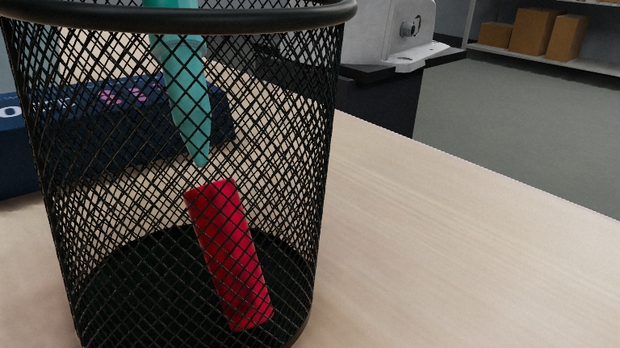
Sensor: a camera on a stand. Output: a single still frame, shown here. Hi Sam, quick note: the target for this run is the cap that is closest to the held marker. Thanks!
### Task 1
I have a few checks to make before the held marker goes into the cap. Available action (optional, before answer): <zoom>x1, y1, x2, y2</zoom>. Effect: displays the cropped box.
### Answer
<zoom>140, 100, 240, 200</zoom>
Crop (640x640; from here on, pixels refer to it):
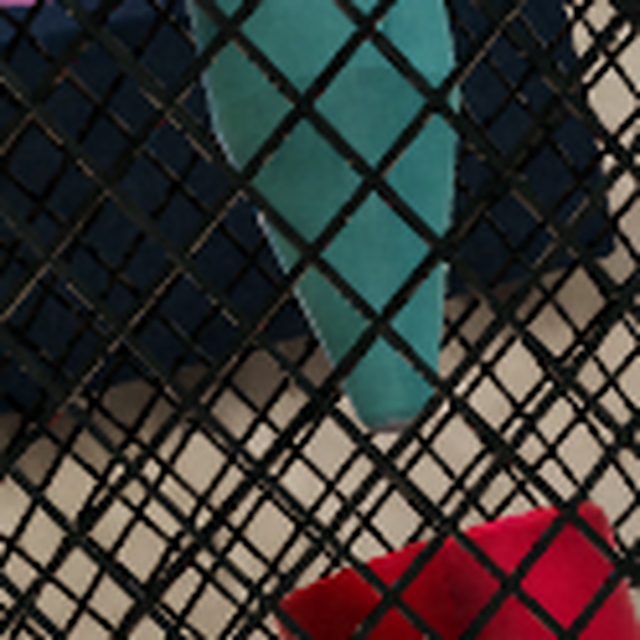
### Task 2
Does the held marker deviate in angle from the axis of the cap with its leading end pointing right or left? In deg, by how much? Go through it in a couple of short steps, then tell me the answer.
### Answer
Leading end at (400, 428)
10 mm back along its center line: (359, 216)
If it were straight, that would be at (330, 217)
The difference has a component of 27.1 px right
At about 22.75 px/mm, that's 27.1 / 22.75 = 1.2 mm
Its rear end leans asin(1.2 / 10) = 7° that way, so its leading end points left
So: 7 deg left
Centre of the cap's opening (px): (437, 553)
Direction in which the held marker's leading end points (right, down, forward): [0.23, 0.96, -0.16]
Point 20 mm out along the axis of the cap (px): (308, 163)
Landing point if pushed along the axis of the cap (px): (433, 529)
